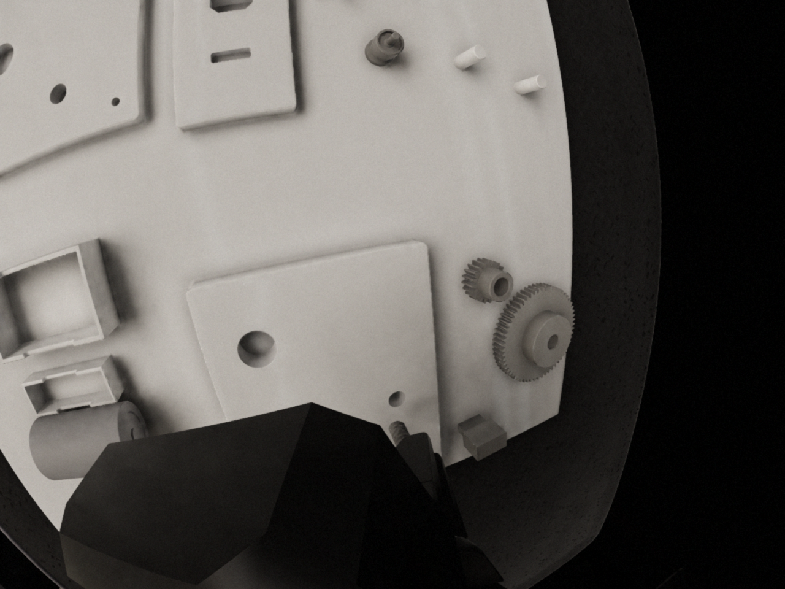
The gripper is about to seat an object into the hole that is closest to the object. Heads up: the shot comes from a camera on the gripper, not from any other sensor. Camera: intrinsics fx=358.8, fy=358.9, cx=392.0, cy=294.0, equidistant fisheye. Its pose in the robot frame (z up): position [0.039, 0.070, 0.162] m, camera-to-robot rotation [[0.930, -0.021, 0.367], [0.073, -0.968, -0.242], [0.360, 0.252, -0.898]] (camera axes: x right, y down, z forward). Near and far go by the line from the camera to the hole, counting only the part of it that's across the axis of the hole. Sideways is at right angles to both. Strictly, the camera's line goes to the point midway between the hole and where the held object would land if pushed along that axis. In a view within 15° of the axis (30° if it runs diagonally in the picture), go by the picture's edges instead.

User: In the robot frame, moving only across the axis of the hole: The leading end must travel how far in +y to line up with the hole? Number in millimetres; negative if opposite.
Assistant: 7.5
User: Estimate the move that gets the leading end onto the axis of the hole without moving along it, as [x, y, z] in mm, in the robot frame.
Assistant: [4.7, 7.5, 0.0]
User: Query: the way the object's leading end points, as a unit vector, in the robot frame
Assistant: [0.10, 0.04, -0.99]
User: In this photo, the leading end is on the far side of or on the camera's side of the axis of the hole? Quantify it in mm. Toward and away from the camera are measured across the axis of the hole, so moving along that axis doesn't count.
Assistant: 3.7 mm to the far side
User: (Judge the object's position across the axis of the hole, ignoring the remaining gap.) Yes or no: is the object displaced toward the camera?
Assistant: No
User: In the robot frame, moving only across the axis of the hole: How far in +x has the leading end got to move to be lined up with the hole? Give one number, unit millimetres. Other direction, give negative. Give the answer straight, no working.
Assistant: 4.7
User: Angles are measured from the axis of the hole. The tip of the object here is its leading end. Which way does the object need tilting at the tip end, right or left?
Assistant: Left
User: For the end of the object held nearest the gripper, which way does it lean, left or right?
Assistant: left
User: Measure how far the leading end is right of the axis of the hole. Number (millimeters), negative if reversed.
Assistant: -8.1
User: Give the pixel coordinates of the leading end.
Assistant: (396, 426)
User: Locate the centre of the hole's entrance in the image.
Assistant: (397, 399)
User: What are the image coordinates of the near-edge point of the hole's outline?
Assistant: (393, 393)
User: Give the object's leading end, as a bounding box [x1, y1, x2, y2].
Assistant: [388, 420, 404, 433]
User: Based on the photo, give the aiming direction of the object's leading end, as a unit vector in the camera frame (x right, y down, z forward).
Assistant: [-0.27, -0.29, 0.92]
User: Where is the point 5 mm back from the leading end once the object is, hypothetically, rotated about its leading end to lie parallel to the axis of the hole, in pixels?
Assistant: (400, 432)
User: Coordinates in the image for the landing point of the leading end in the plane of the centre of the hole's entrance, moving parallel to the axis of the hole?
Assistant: (387, 413)
